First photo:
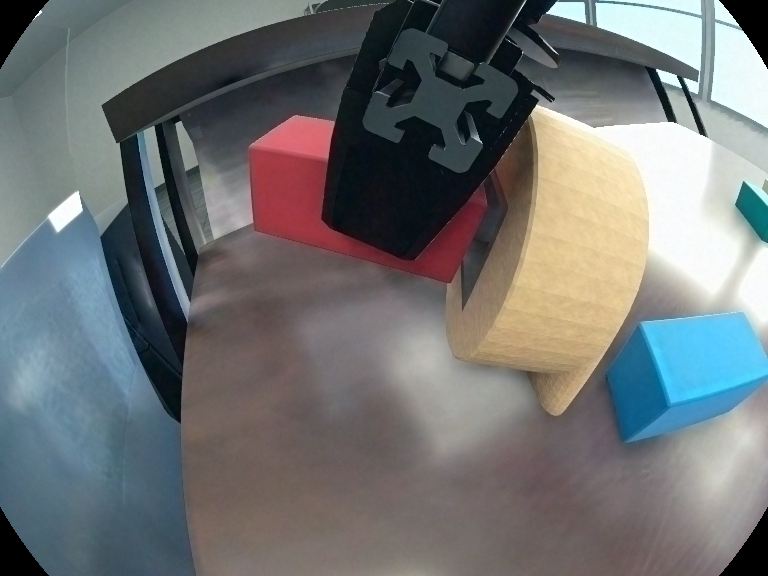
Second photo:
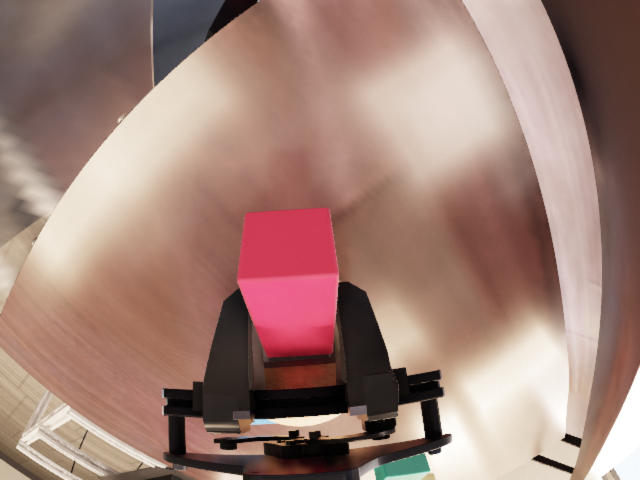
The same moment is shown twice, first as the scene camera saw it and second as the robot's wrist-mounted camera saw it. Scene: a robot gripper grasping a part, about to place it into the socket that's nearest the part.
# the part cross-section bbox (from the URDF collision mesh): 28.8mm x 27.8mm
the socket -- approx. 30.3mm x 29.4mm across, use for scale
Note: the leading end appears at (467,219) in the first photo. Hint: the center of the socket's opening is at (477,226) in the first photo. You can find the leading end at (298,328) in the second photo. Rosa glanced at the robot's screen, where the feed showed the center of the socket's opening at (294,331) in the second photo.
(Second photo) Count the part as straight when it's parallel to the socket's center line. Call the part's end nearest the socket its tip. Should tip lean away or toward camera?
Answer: toward

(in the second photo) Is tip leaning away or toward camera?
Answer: away

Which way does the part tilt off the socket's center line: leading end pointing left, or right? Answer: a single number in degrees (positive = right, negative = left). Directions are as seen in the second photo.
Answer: -1

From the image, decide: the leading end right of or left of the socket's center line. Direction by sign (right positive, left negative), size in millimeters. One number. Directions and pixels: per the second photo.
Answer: 2

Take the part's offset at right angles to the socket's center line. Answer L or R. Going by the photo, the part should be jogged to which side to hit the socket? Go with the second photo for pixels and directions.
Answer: L

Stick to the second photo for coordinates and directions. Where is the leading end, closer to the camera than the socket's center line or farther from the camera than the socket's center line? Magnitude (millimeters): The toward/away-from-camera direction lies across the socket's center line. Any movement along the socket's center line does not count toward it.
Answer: 1 mm closer

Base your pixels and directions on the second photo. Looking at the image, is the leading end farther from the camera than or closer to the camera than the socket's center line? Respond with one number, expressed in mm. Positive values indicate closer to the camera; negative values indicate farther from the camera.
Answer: 1

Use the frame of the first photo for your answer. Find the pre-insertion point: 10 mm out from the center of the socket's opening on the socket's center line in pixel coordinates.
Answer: (444,219)

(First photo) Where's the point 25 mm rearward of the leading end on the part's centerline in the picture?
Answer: (384,195)

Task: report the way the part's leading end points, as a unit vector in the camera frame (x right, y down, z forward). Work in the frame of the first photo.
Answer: [0.96, 0.27, 0.02]

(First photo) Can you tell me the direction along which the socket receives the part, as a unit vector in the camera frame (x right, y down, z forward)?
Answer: [0.98, 0.19, -0.03]

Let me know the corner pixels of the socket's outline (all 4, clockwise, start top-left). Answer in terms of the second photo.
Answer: (262,308), (324,303), (330,357), (262,362)

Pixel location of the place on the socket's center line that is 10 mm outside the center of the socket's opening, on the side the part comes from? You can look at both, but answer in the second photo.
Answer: (292,320)

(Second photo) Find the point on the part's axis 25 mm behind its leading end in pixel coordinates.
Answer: (294,300)

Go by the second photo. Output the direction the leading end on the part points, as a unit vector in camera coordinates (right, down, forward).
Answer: [0.00, 0.67, 0.75]

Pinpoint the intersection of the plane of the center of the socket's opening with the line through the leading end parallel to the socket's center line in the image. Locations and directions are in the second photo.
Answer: (298,332)

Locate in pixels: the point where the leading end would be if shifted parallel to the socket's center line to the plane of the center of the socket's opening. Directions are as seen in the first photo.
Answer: (477,222)

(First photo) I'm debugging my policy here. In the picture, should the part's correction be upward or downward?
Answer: Downward

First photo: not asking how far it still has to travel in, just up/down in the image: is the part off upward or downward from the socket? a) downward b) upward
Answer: b
